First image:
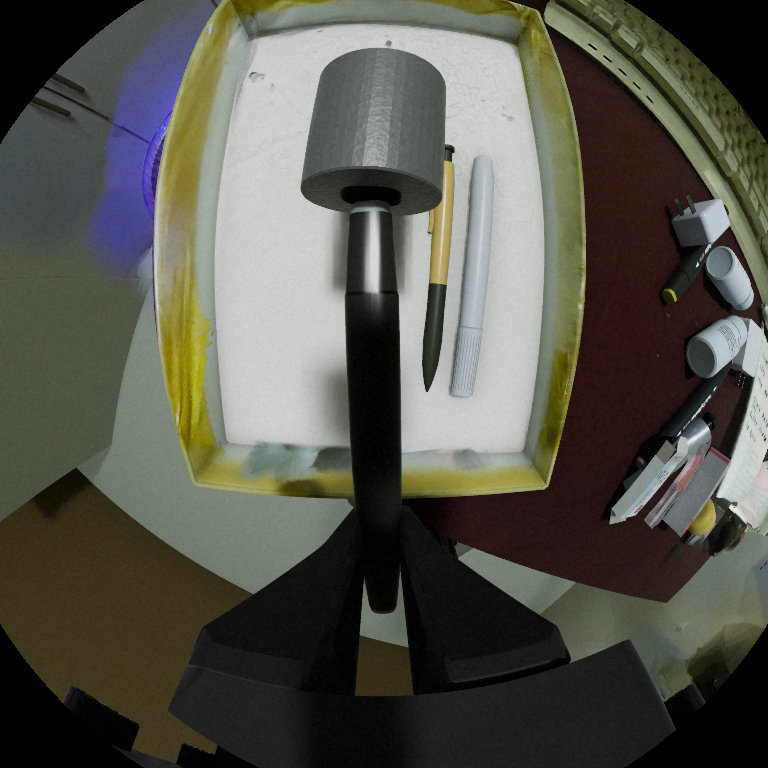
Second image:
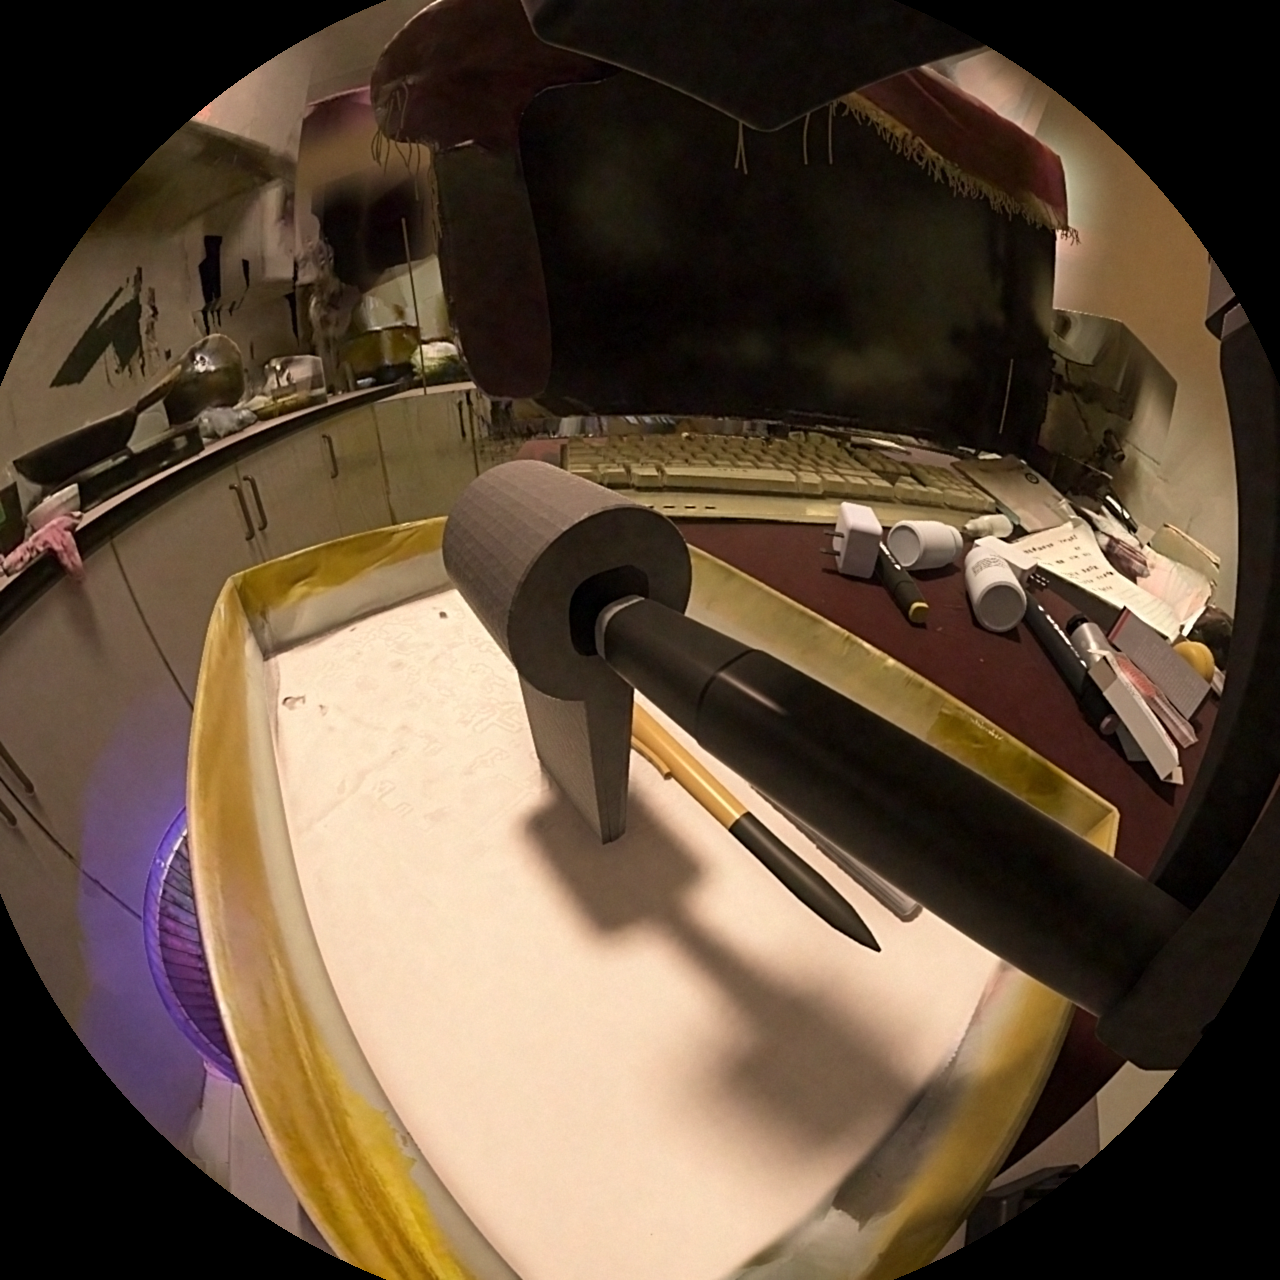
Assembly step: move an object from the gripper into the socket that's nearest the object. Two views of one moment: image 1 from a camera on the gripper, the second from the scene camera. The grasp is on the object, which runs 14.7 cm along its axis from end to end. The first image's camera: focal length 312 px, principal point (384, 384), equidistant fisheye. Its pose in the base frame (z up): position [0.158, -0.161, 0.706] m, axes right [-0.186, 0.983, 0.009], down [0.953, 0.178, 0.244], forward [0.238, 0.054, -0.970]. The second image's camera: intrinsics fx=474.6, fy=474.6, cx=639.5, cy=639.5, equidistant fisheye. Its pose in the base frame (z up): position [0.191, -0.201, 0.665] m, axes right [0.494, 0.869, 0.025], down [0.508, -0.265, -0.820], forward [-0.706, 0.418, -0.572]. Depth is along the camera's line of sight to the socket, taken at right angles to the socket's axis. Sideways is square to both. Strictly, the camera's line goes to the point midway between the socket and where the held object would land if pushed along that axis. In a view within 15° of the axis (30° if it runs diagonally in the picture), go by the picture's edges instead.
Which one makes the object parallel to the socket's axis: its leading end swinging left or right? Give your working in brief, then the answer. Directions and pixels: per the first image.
Leading end at (370, 206)
50 mm back along its center line: (374, 382)
If it were straight, that would be at (357, 381)
The difference has a component of 16.8 px right
At about 3.52 px/mm, that's 16.8 / 3.52 = 4.8 mm
Its tail end leans asin(4.8 / 50) = 6° that way, so its leading end points left
Answer: Right
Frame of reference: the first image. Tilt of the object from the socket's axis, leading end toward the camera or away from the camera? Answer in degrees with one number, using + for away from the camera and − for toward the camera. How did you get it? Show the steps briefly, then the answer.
Leading end at (370, 206)
50 mm back along its center line: (374, 382)
If it were straight, that would be at (357, 381)
The difference has a component of 1.0 px toward the camera
At about 0.85 px/mm, that's 1.0 / 0.85 = 1.2 mm
Its tail end leans asin(1.2 / 50) = 1° that way, so its leading end points away from the camera
Answer: 1
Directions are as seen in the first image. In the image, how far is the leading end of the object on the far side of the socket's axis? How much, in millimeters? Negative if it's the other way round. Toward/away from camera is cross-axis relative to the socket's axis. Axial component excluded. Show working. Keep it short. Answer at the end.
The first image: leading end at (370, 206), socket at (370, 196)
The second image: leading end at (618, 625), socket at (610, 611)
Let g be the gap along the axis, d the offset away from the first image's camera, and s the offset to the right in the first image
s ≈ 0.1 mm
In the first image it looks 2.7 mm out along the axis: 0.94 g + 0.34 d = 2.7
In the second image it looks 1.1 mm across the axis (down is positive): 0.71 d - 0.71 s = 1.1
Solving: g = 2.3 mm, d = 1.6 mm
Answer: 1.6
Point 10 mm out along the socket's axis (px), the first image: (368, 230)
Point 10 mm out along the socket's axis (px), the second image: (644, 638)
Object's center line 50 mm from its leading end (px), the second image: (876, 791)
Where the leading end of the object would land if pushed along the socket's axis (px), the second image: (611, 619)
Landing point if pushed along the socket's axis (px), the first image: (371, 198)
